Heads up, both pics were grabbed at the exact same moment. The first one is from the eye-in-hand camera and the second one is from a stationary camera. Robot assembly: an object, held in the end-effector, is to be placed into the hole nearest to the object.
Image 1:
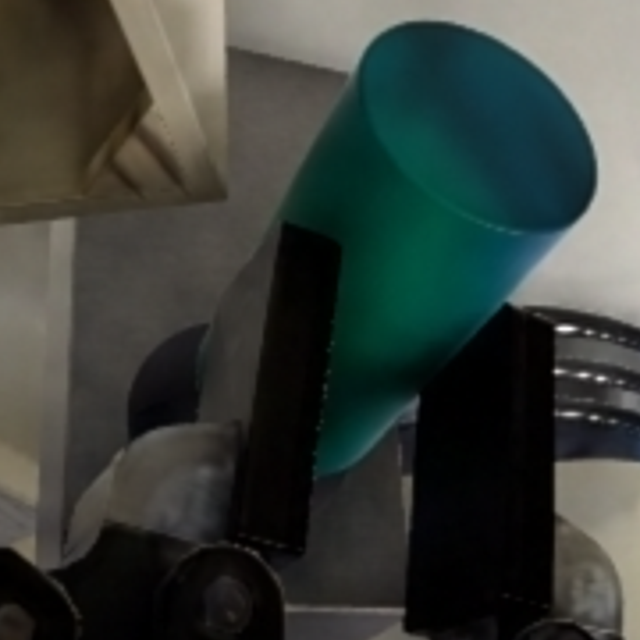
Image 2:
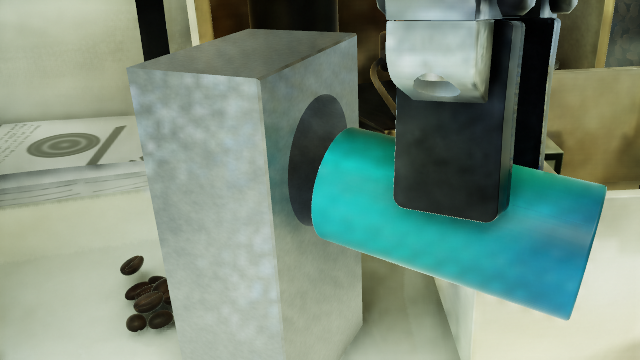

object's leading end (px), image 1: (290, 388)
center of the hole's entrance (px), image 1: (244, 424)
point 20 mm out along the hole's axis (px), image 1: (283, 367)
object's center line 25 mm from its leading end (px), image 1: (357, 294)
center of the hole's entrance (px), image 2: (321, 160)
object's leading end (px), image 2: (339, 183)
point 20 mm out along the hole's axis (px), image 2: (392, 171)
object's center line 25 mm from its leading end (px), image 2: (433, 210)
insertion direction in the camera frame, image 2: [-0.89, -0.15, 0.42]
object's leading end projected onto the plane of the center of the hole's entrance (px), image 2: (312, 178)
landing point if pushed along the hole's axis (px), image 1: (275, 408)
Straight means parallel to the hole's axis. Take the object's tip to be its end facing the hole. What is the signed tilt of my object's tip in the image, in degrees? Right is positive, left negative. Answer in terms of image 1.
-2°
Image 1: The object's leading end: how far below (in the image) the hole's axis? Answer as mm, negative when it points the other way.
-3
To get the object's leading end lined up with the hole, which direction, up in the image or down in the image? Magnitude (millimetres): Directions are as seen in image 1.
3 mm down
